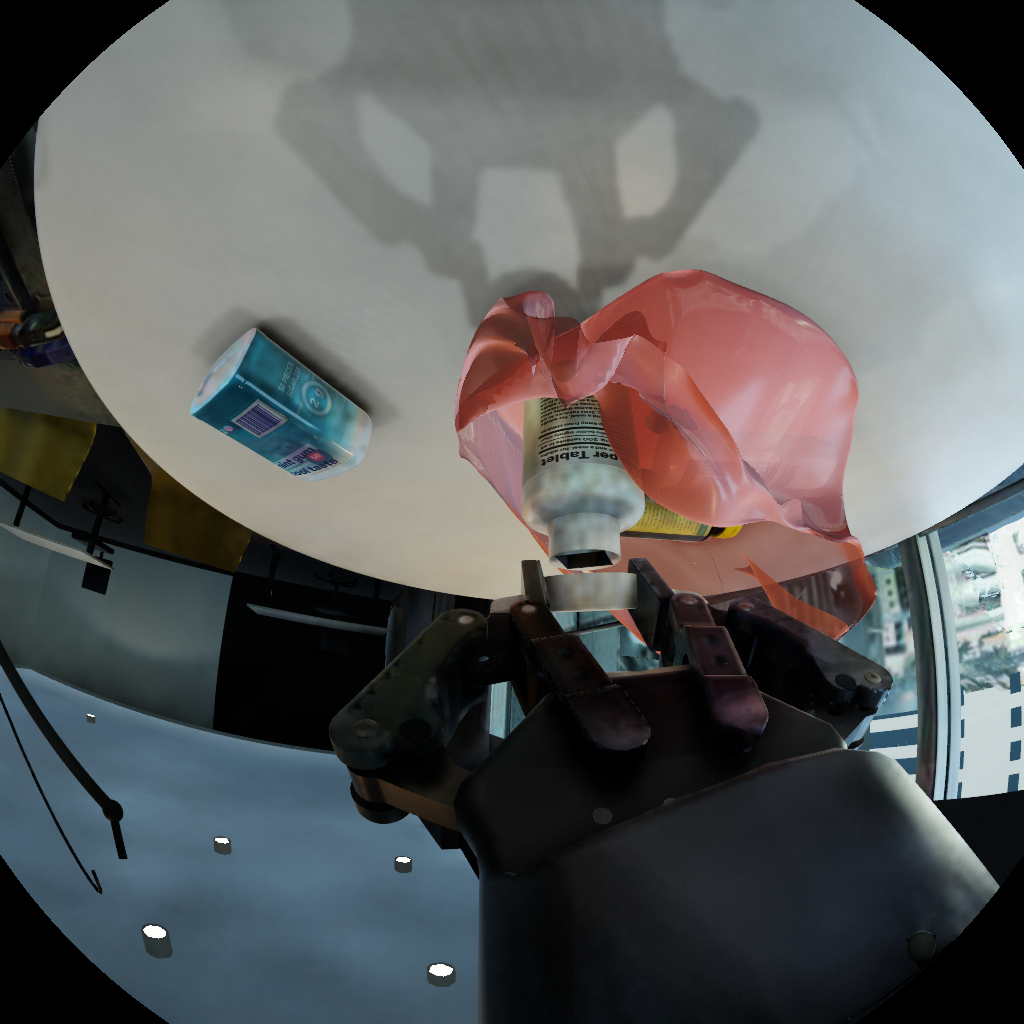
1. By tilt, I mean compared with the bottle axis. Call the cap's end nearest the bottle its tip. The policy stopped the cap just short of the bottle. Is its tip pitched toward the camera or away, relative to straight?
Its tip is pitched toward the camera.
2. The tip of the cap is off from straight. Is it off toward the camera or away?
toward
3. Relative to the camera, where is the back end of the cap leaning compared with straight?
Away from the camera
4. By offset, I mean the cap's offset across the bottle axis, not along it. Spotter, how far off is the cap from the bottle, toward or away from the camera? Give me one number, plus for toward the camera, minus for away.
+12.8 mm
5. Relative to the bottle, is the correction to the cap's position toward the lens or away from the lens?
Away from the lens
